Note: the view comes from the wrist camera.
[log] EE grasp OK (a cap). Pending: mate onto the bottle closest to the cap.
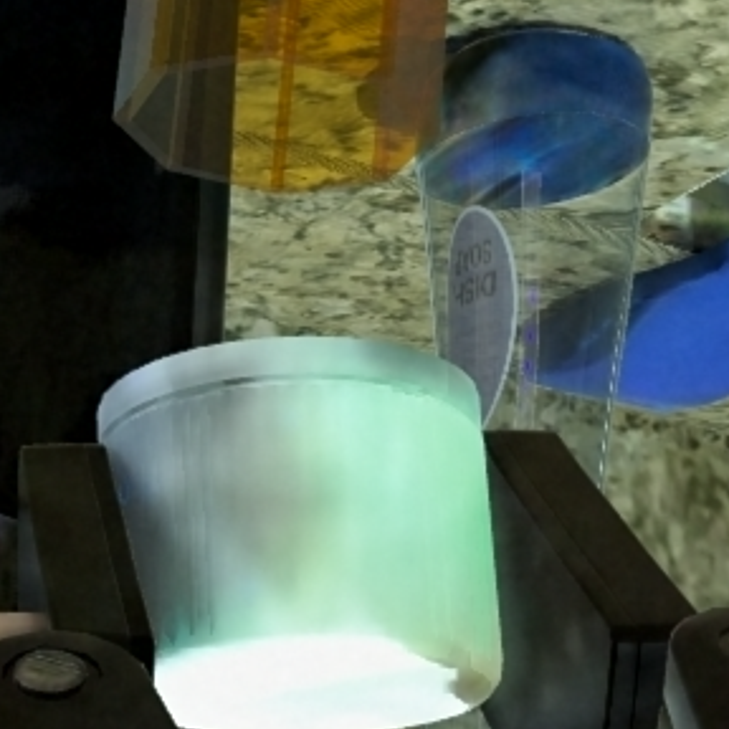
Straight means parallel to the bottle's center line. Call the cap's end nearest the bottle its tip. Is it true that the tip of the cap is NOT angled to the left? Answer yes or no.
no
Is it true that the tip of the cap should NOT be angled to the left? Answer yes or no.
yes
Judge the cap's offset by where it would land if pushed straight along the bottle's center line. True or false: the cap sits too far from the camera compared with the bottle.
True
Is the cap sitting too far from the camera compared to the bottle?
Yes
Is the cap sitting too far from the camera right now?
Yes
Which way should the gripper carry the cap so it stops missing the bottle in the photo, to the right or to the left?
It should carry it to the left.
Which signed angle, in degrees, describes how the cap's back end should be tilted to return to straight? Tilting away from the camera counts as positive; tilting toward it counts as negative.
+4°
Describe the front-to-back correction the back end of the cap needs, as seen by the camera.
Leaning away from the camera
